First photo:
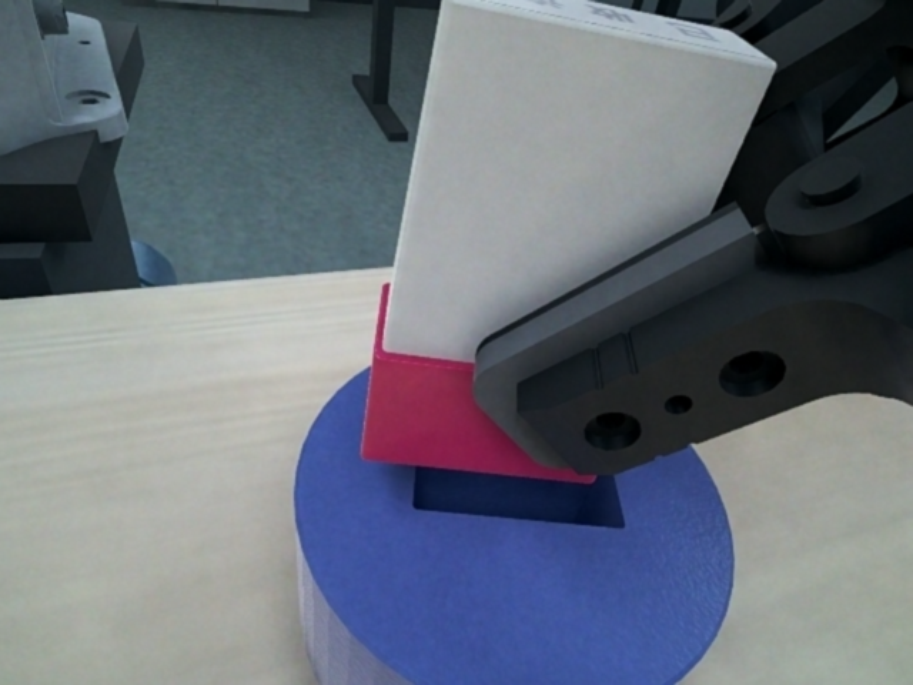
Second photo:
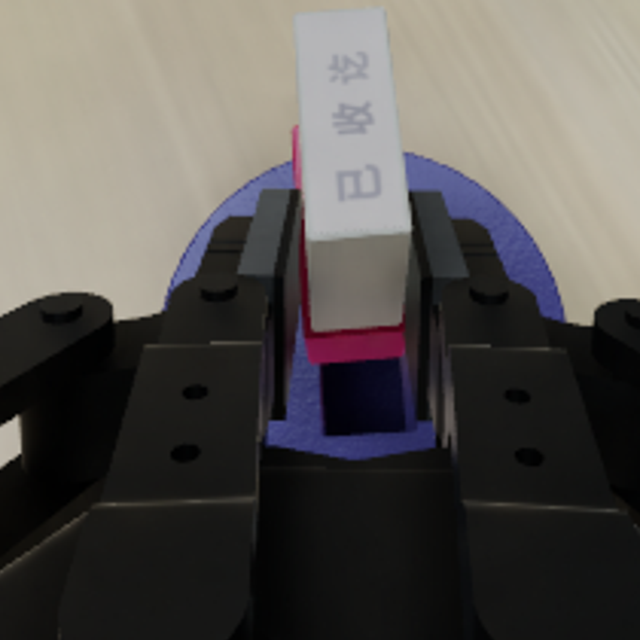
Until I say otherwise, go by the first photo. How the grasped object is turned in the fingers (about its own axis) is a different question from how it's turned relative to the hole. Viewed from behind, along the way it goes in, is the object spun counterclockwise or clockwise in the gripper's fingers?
counterclockwise
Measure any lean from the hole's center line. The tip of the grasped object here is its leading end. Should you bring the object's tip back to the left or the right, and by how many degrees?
The right, 2°
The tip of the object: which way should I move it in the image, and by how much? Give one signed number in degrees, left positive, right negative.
-2°
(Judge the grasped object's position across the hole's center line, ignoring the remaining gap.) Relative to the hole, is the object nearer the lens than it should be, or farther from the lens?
Nearer
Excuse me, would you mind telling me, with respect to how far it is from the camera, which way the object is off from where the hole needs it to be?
Too near the camera
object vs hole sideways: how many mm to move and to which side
9.2 mm, right
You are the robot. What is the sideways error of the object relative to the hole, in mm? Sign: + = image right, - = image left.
-9.2 mm
